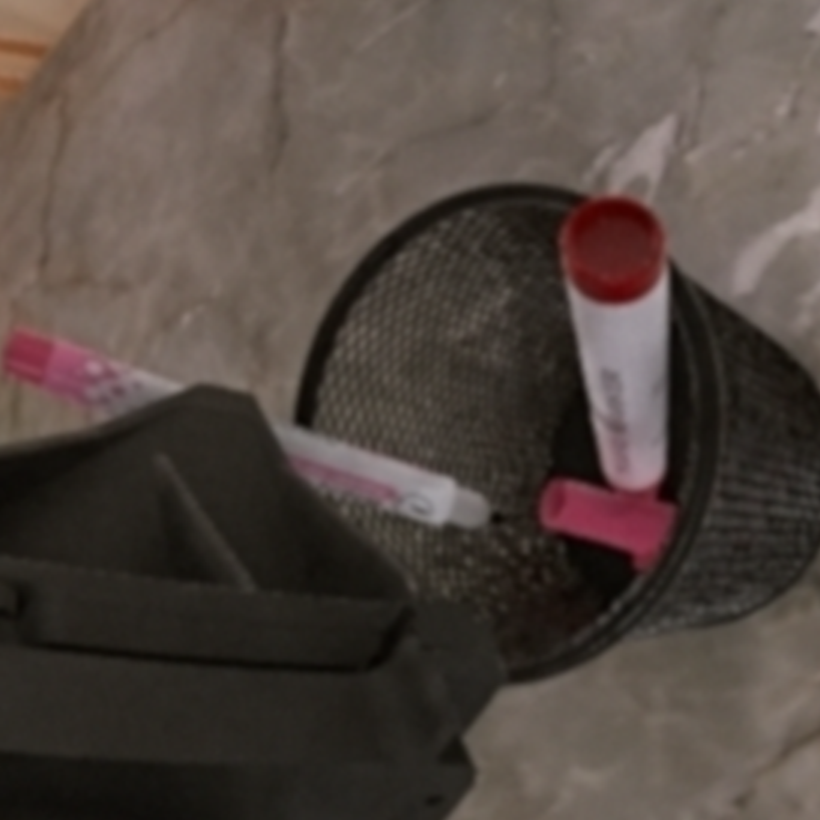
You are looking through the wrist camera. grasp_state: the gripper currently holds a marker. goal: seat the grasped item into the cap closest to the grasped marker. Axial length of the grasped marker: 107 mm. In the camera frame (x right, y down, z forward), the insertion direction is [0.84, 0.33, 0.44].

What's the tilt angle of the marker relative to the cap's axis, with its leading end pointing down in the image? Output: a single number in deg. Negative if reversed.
+1
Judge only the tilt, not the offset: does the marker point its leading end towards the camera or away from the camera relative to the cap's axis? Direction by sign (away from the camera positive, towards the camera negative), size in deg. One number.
-2
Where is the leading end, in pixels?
[508, 520]
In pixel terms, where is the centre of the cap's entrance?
[553, 502]
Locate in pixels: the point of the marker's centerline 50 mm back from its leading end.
[285, 450]
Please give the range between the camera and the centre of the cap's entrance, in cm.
20.2 cm
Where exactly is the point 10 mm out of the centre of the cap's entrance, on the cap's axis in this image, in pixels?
[514, 490]
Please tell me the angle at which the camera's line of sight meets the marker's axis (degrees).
64°
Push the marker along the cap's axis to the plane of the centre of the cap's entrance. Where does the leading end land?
[545, 530]
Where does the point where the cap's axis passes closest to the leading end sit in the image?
[516, 491]
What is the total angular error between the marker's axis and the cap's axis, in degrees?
2°
